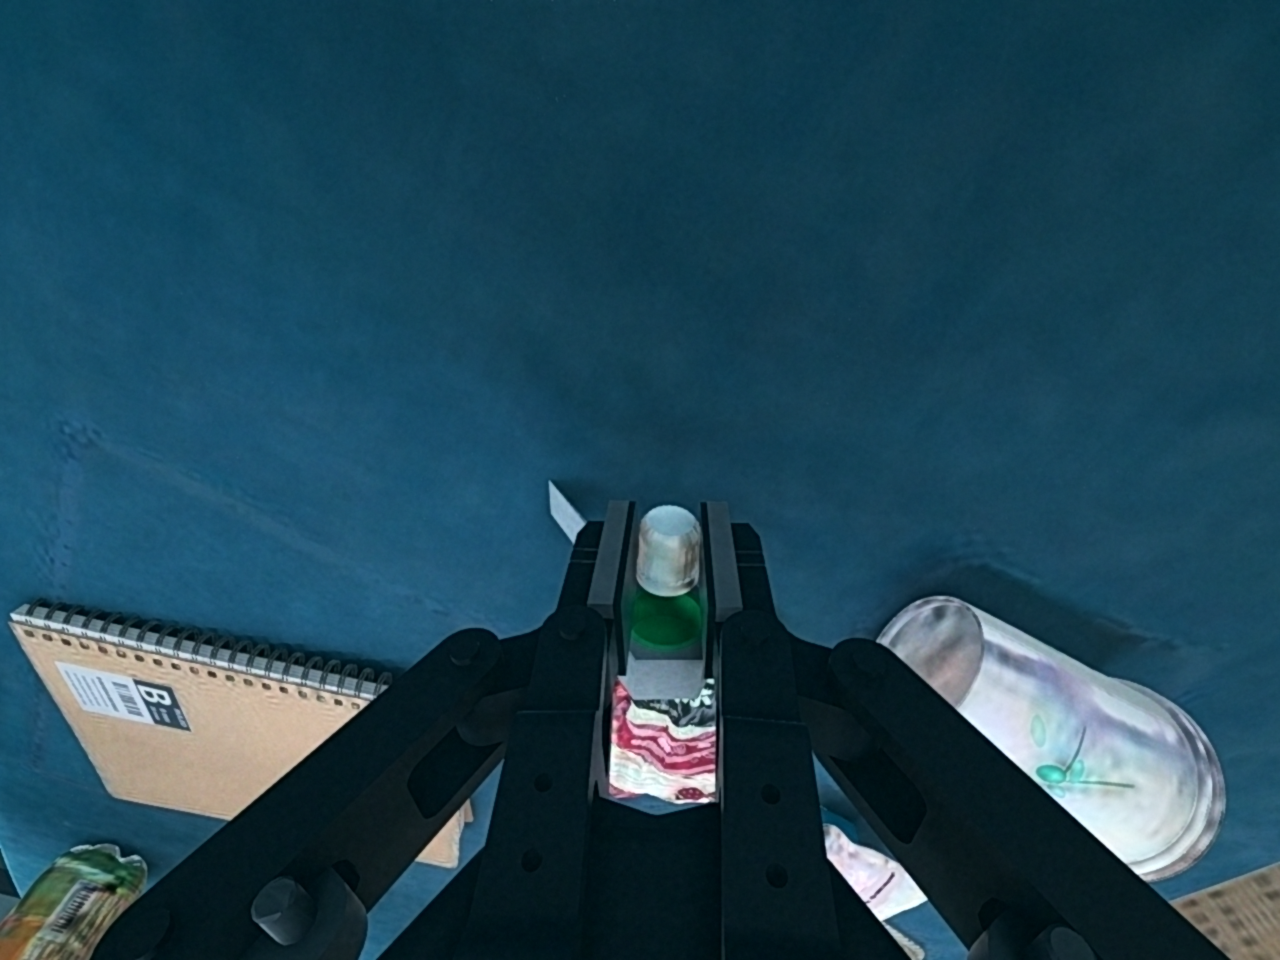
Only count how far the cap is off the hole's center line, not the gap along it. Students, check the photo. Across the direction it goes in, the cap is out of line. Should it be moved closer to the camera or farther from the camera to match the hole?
Closer
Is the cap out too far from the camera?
Yes
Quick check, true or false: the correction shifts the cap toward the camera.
True
